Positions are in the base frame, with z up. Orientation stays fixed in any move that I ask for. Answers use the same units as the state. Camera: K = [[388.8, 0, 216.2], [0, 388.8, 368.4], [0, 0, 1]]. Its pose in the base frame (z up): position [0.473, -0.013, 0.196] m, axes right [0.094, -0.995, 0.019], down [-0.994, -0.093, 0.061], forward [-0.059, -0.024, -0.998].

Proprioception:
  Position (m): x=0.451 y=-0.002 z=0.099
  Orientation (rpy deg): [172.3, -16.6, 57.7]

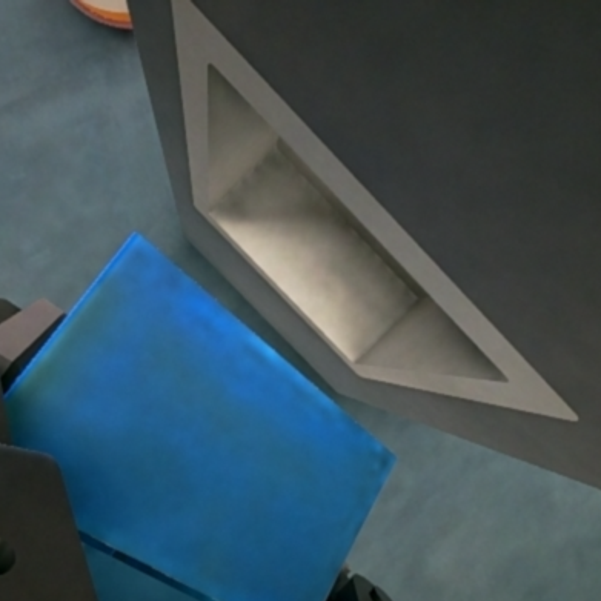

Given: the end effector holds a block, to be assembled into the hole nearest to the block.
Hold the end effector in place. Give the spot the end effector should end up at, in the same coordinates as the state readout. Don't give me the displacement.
x=0.451 y=-0.002 z=0.099
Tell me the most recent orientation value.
[172.3, -16.6, 57.7]
